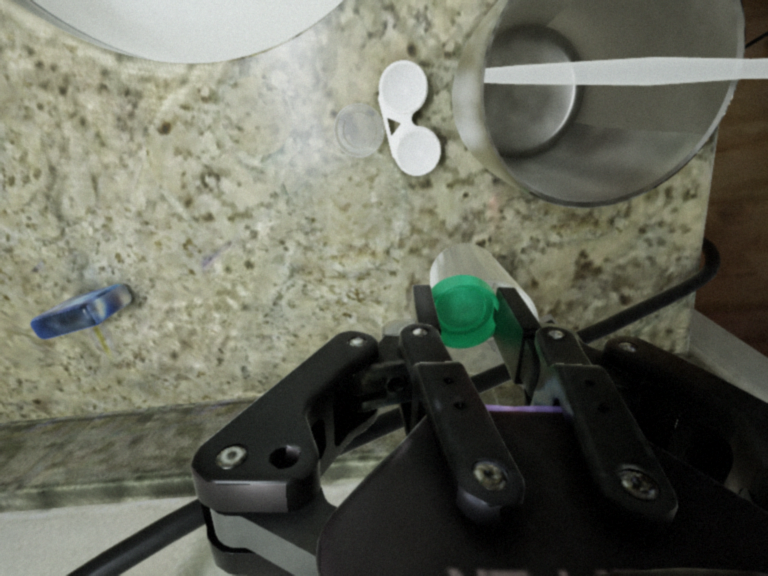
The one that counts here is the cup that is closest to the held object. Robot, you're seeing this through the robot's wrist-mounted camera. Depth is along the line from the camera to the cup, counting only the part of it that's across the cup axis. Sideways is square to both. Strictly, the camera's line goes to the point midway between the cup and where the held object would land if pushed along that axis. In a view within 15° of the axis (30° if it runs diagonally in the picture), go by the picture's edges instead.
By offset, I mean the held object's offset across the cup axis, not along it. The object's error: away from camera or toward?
Toward the camera.
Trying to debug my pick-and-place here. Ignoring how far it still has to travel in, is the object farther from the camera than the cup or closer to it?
Closer
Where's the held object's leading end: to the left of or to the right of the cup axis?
left
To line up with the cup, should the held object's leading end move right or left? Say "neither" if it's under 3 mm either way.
right
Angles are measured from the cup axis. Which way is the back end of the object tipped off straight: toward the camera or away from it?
The back end is tipped away from the camera.
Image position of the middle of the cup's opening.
(484, 329)
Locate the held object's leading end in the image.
(459, 306)
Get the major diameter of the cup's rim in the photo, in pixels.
104 px
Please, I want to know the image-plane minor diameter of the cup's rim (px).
89 px
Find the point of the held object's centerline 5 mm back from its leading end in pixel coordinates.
(461, 312)
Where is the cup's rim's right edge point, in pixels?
(534, 314)
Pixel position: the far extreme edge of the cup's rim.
(497, 370)
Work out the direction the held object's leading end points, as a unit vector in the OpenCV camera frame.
[0.02, -0.47, 0.88]
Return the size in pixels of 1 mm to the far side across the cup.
1.8
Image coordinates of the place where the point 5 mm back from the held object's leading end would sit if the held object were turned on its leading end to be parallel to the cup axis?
(461, 311)
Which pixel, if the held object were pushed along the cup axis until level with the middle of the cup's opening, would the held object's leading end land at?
(453, 284)
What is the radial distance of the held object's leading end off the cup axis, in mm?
28.8 mm
